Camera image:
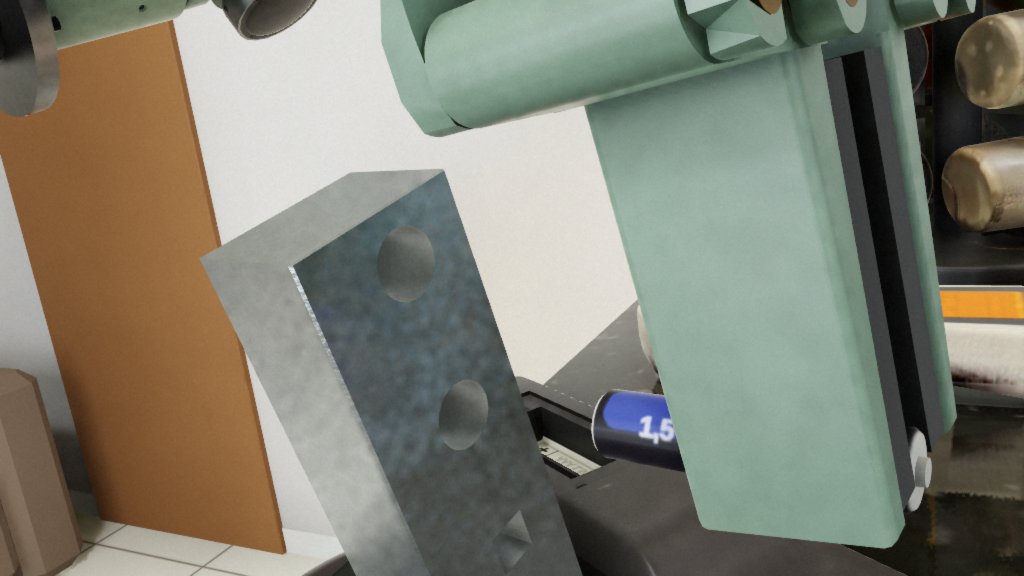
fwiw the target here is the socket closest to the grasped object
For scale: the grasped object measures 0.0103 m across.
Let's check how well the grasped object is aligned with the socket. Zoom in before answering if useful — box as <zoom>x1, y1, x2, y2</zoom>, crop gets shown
<zoom>370, 150, 770, 550</zoom>
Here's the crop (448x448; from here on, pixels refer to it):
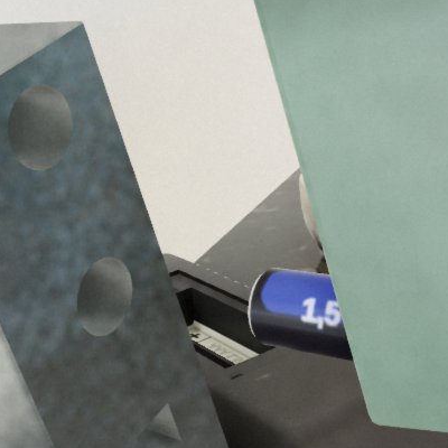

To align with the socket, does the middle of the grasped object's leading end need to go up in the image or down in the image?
down

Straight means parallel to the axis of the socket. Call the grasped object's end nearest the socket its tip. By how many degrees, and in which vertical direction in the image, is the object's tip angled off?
2° down

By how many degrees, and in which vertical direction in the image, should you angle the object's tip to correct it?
2° up

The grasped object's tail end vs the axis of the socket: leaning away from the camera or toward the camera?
away

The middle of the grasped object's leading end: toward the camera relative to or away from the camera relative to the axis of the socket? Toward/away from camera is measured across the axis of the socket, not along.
toward

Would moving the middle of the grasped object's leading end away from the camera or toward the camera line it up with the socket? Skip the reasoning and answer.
away
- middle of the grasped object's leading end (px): (264, 305)
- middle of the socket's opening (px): (105, 296)
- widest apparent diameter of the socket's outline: 80 px
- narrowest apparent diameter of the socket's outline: 54 px
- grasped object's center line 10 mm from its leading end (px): (331, 315)
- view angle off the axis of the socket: 47 degrees
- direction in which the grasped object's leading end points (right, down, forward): [-0.79, -0.04, 0.61]
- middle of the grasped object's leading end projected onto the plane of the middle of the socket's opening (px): (103, 272)
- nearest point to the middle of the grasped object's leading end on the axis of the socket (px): (266, 333)
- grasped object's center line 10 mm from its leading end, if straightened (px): (329, 318)
